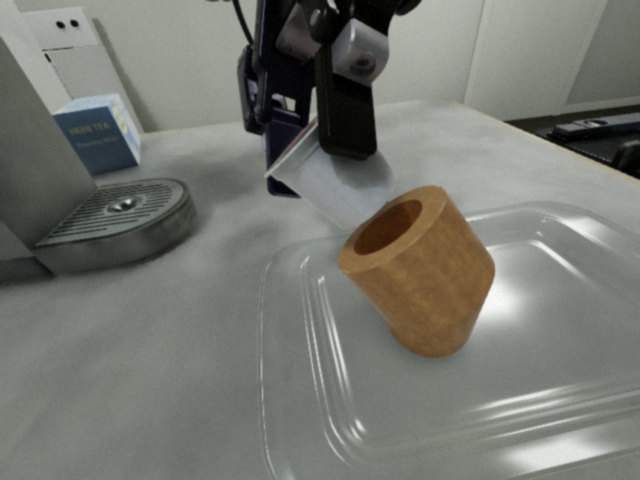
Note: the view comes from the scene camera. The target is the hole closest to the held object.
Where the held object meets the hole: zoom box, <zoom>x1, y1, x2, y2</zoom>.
<zoom>240, 70, 490, 320</zoom>
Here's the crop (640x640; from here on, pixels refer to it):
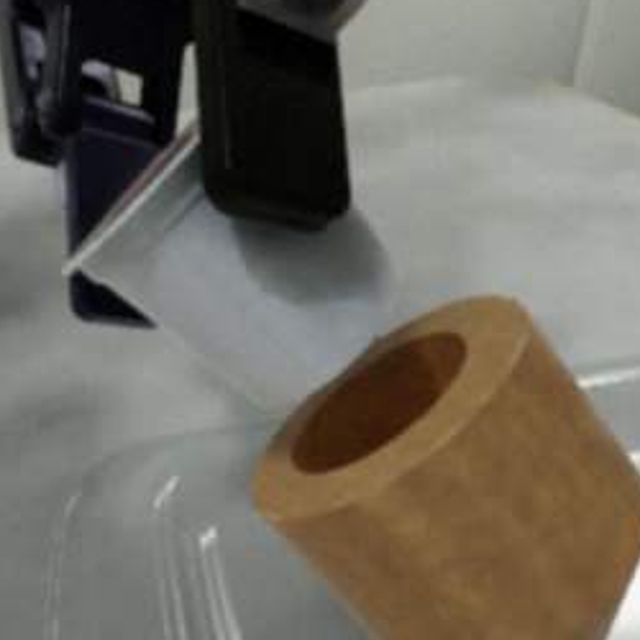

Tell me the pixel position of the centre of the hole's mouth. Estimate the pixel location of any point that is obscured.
(373, 400)

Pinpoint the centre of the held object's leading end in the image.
(325, 337)

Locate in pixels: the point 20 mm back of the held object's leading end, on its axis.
(254, 262)

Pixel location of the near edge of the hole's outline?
(400, 434)

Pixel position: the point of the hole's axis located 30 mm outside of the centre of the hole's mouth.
(280, 285)

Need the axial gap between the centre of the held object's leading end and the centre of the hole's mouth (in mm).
17 mm

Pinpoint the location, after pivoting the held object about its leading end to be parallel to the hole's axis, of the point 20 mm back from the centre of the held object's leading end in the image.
(259, 255)

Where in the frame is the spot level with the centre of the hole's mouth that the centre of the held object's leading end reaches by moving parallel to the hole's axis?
(378, 402)

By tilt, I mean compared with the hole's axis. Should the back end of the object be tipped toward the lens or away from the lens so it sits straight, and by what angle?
Away from the lens, 6°

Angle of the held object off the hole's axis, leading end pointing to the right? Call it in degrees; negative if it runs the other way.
+4

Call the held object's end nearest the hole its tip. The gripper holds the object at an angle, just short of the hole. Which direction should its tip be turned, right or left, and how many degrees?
Left, 4 degrees

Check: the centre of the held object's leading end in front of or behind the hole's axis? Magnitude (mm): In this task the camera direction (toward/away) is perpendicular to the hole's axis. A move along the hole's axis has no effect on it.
In front, 2 mm

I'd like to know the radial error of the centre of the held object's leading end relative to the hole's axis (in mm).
2 mm
